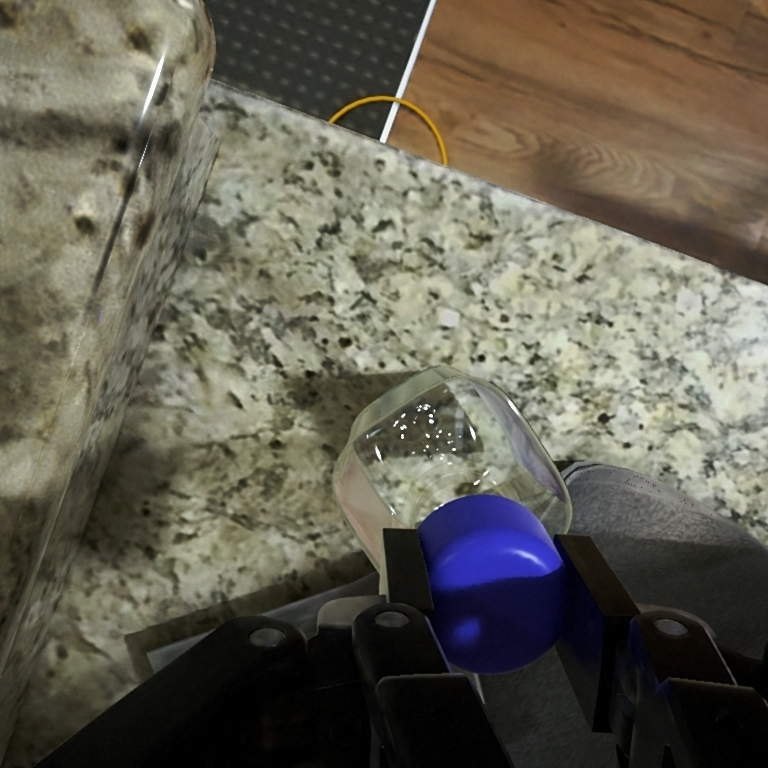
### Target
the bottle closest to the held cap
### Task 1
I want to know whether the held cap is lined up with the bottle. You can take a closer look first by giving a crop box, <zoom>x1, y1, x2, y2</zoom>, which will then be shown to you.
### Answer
<zoom>390, 460, 640, 710</zoom>
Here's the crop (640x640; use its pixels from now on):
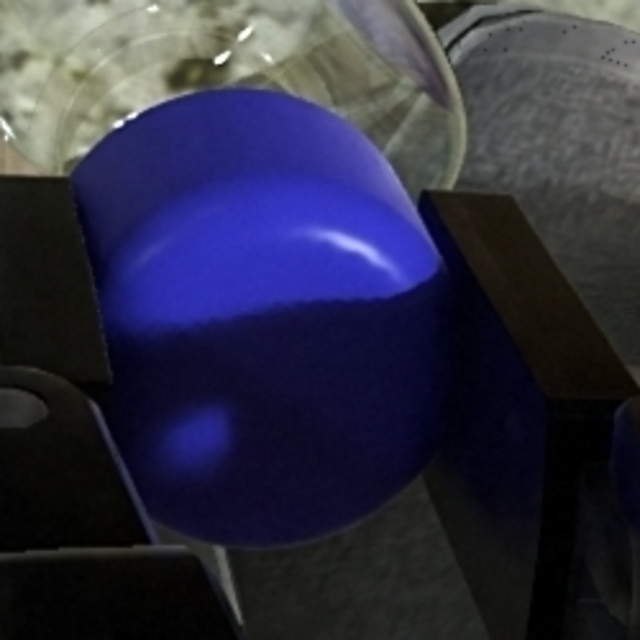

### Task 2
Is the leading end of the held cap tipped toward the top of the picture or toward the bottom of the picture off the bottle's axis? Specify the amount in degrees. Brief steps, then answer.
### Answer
Leading end at (227, 264)
20 mm back along its center line: (273, 388)
If it were straight, that would be at (255, 340)
The difference has a component of 50.1 px toward the bottom of the picture
At about 13.52 px/mm, that's 50.1 / 13.52 = 3.7 mm
Its rear end leans asin(3.7 / 20) = 11° that way, so its leading end points toward the top of the picture
Answer: Up, 11°

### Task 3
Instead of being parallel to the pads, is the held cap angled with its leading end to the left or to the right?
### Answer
Left

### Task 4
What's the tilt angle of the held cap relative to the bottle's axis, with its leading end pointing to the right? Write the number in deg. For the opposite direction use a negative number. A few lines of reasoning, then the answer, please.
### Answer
Leading end at (227, 264)
20 mm back along its center line: (273, 388)
If it were straight, that would be at (255, 340)
The difference has a component of 18.4 px to the right
At about 13.76 px/mm, that's 18.4 / 13.76 = 1.3 mm
Its rear end leans asin(1.3 / 20) = 4° that way, so its leading end points to the left
Answer: -4

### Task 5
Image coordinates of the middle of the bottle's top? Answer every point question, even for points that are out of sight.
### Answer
(197, 193)

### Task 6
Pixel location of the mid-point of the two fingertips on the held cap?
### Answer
(234, 293)

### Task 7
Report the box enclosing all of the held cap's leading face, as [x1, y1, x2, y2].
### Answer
[38, 86, 413, 435]

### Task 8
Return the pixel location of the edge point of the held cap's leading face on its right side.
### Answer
(415, 259)

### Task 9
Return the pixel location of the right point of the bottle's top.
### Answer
(336, 193)

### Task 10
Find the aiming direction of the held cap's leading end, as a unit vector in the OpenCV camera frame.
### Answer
[-0.05, -0.24, 0.97]

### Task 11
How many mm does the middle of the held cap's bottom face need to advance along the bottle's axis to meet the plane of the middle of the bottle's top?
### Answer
Hard to tell from nearly end-on: roughly 7 to 27 mm. A side view would settle it.

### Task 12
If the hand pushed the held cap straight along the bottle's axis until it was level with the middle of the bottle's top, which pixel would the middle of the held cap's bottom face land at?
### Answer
(202, 197)
